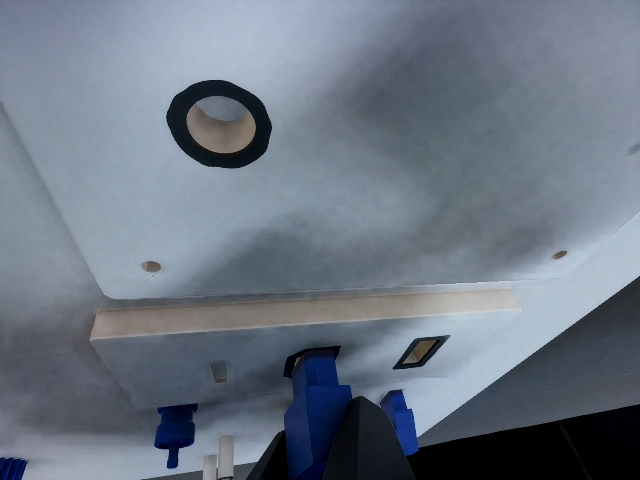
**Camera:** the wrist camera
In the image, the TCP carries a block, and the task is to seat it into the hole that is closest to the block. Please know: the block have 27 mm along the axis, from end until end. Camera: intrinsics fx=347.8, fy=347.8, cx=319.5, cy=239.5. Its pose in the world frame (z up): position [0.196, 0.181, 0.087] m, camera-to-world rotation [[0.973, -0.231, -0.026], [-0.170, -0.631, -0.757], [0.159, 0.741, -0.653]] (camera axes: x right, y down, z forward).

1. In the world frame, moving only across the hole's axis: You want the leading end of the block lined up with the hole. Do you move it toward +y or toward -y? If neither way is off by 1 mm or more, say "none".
-y
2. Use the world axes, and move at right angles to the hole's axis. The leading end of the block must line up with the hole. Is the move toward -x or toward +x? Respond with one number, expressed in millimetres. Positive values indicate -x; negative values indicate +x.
1.3
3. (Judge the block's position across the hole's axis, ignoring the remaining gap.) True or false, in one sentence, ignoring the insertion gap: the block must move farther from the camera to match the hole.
True, it must move farther from the camera.
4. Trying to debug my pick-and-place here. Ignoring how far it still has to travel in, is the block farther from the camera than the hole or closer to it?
Closer
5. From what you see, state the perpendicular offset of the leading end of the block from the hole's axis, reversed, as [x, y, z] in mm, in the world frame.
[-1.3, -8.7, 0.0]
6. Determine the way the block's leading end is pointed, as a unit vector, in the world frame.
[0.02, -0.02, -1.00]
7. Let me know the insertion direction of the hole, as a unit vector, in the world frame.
[0.00, 0.00, -1.00]
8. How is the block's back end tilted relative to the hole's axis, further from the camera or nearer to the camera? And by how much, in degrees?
Nearer, 1 degree
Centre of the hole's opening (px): (310, 364)
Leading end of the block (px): (310, 363)
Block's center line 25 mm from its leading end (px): (323, 464)
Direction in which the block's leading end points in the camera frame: [-0.14, -0.73, 0.67]
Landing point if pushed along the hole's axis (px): (309, 353)
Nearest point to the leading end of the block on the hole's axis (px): (311, 374)
